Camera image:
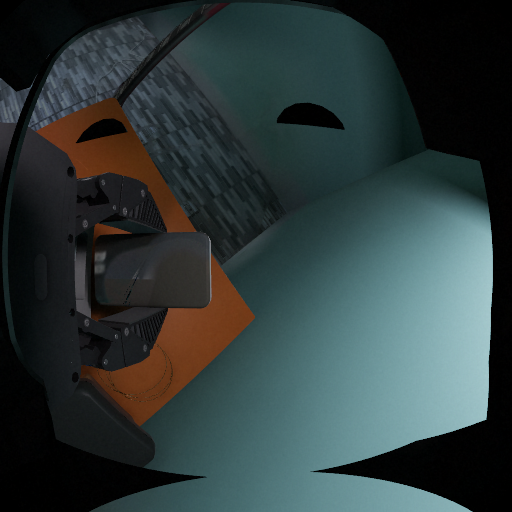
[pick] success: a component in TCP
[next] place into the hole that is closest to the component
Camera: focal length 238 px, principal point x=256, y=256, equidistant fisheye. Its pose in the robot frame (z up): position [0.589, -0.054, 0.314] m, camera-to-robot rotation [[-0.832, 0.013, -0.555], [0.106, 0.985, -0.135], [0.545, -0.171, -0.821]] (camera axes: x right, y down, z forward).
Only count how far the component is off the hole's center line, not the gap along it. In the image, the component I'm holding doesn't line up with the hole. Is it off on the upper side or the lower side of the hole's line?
lower
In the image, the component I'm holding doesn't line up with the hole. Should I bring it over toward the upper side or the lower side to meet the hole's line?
upper
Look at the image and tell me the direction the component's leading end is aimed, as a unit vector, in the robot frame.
[0.88, -0.08, -0.46]
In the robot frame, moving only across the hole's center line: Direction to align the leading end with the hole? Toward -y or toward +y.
-y
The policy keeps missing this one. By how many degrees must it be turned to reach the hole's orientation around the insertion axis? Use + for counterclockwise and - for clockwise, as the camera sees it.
-7.3°
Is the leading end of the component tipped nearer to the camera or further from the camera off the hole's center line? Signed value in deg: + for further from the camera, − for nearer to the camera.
8.6
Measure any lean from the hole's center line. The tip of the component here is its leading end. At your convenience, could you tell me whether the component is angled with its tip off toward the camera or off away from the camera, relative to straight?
Away
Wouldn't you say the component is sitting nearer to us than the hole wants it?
Yes
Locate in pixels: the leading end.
x=98, y=269
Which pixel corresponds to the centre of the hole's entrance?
x=80, y=264
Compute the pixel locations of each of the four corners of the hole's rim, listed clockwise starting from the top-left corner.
x=78, y=227, x=88, y=233, x=84, y=299, x=74, y=299
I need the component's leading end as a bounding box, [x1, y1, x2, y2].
[94, 238, 103, 301]
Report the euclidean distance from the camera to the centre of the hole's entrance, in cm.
24.3 cm
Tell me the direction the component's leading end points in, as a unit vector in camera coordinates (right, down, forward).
[-0.99, 0.01, -0.10]
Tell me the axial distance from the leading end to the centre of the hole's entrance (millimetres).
21.1 mm
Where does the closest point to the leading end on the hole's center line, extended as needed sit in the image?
x=99, y=264
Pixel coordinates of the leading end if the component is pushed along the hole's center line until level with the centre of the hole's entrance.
x=79, y=269
